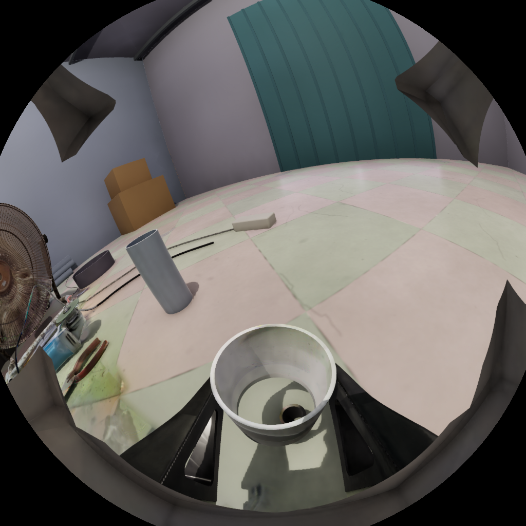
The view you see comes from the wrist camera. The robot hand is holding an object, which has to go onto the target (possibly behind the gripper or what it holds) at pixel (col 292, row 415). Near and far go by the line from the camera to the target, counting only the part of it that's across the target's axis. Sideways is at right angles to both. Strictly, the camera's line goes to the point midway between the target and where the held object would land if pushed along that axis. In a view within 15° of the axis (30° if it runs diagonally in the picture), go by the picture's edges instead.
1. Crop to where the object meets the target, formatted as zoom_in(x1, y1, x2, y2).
zoom_in(220, 370, 350, 500)
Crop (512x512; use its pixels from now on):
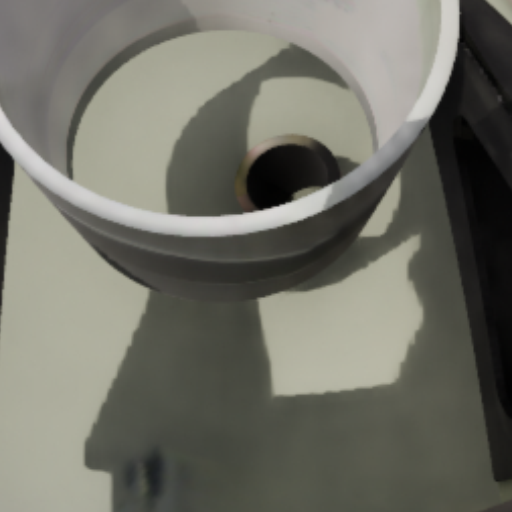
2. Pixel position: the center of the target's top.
[286, 179]
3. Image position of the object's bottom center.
[222, 154]
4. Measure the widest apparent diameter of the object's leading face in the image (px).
324 px
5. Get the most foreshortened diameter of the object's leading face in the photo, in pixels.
279 px
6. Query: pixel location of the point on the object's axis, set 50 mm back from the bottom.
[210, 29]
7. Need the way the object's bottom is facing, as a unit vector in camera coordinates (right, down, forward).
[0.08, 0.87, 0.49]
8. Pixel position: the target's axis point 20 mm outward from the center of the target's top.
[265, 150]
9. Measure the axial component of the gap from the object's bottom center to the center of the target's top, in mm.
7 mm
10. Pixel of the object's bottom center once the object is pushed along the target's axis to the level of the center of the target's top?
[231, 164]
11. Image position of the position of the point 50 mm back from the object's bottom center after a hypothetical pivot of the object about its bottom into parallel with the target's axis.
[125, 39]
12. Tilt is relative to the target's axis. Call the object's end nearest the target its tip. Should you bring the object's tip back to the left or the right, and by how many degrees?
The right, 10°
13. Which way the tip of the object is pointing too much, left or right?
It points too much to the left.
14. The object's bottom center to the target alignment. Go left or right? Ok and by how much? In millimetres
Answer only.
Right, 6 mm
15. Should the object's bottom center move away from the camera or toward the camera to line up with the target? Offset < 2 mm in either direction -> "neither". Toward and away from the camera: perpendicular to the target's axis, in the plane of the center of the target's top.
Toward
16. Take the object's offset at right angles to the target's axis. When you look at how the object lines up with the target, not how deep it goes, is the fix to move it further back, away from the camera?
No
